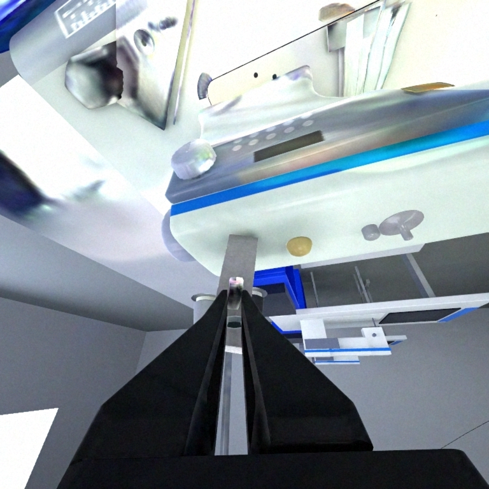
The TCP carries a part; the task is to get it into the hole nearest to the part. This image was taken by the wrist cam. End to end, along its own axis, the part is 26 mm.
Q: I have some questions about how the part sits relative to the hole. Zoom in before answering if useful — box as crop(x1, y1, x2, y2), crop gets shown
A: crop(180, 270, 280, 370)
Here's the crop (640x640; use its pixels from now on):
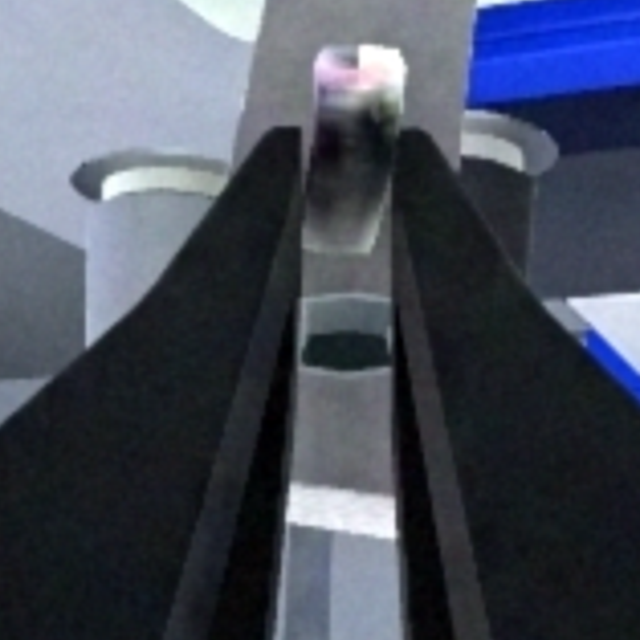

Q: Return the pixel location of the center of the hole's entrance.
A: (349, 334)

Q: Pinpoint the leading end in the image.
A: (337, 233)

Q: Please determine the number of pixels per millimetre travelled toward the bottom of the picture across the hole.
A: 10.1

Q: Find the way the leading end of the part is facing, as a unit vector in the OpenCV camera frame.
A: [-0.11, 0.74, 0.66]

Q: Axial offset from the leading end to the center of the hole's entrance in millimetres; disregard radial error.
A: Unclear from nearly end-on: about 4 to 19 mm. A side view would settle it.

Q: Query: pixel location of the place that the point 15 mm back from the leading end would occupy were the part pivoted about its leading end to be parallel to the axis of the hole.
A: (340, 182)

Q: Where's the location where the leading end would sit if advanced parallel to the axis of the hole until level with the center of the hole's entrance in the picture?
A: (334, 275)

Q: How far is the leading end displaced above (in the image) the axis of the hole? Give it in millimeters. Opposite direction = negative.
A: 6

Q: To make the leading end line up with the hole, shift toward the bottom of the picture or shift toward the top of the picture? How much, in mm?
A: 6 mm down

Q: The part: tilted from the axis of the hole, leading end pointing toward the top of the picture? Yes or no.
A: no

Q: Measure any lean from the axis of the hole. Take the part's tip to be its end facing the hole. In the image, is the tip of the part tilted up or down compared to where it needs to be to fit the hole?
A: down

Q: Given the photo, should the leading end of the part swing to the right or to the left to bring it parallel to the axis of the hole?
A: right
